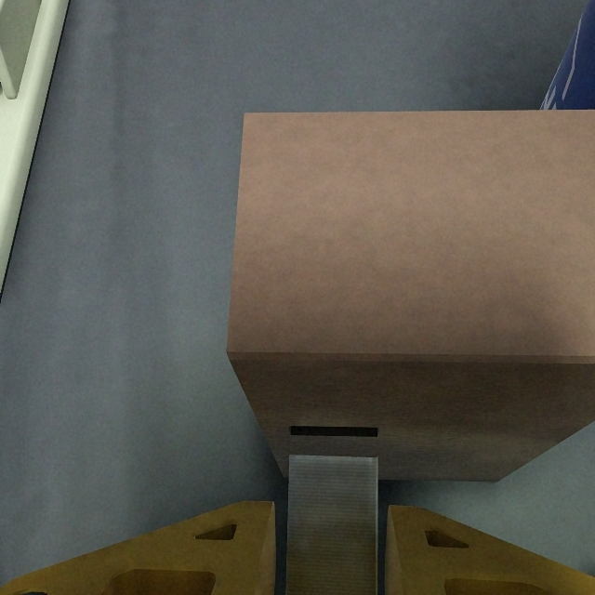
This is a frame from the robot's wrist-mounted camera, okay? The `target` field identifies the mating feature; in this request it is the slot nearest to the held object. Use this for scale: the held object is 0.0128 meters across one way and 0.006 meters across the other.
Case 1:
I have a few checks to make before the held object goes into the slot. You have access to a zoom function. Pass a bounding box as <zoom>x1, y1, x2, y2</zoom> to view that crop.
<zoom>260, 375, 480, 595</zoom>
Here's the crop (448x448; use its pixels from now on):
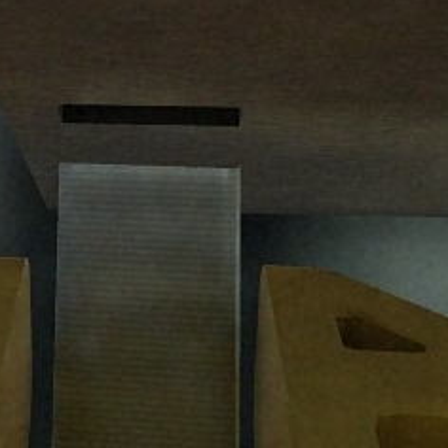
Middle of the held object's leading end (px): [150, 164]
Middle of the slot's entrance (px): [150, 115]
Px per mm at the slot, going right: 13.5
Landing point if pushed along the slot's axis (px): [150, 116]
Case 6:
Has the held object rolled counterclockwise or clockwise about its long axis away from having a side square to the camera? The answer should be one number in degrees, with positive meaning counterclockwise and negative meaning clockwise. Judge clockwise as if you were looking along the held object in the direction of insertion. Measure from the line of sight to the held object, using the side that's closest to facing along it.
+7
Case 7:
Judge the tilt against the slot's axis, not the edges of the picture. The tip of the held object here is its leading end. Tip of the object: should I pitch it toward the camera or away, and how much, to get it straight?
Away, 12°
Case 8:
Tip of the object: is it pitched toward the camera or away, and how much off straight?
Toward, 12°
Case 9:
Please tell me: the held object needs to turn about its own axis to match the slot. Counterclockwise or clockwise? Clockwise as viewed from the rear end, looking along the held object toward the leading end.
Clockwise
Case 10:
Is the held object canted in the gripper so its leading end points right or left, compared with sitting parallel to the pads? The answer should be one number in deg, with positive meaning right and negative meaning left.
-1
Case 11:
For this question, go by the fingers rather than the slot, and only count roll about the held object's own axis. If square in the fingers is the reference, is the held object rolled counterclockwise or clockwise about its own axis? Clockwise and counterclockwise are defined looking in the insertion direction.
Counterclockwise
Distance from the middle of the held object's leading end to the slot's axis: 0.5 mm
